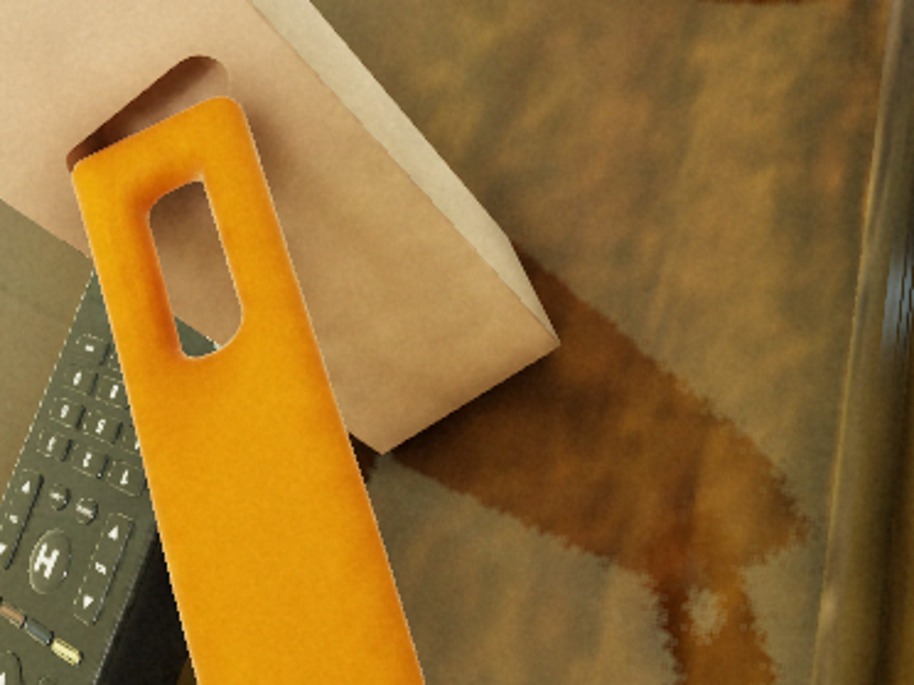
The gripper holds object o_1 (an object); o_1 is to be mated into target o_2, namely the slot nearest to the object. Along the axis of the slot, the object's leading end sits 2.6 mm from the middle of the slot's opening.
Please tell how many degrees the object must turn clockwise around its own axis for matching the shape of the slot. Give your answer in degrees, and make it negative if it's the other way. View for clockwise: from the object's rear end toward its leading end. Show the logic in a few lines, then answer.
Across its leading end, its midline runs from (74, 173) to (235, 94)
Matched to the slot, that would run from (86, 182) to (225, 83)
So it's rolled about 12° clockwise
Final answer: -12
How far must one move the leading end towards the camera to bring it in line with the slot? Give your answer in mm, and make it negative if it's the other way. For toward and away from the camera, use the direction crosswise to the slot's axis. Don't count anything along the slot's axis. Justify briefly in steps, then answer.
Leading end at (154, 134), slot at (149, 125)
Gap along the axis ≈ 2.6 mm
Pushed straight in, it lands at (150, 121)
Its miss has a component of 3.9 px nearer to the camera
Scale that way ≈ 6.92 px/mm
Offset = 3.9 / 6.92 = 0.6 mm
Final answer: -0.6
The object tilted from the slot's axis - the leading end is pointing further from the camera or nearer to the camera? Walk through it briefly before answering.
Leading end at (154, 134)
50 mm back along its center line: (261, 511)
If it were straight, that would be at (236, 469)
The difference has a component of 55.5 px further from the camera
At about 5.57 px/mm, that's 55.5 / 5.57 = 10.0 mm
Its rear end leans asin(10.0 / 50) = 12° that way, so its leading end points nearer to the camera
Final answer: Nearer
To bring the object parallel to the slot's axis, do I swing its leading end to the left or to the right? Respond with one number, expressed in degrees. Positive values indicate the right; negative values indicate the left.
2
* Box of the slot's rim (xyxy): [67, 56, 231, 188]
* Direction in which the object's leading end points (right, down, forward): [-0.30, -0.87, 0.38]
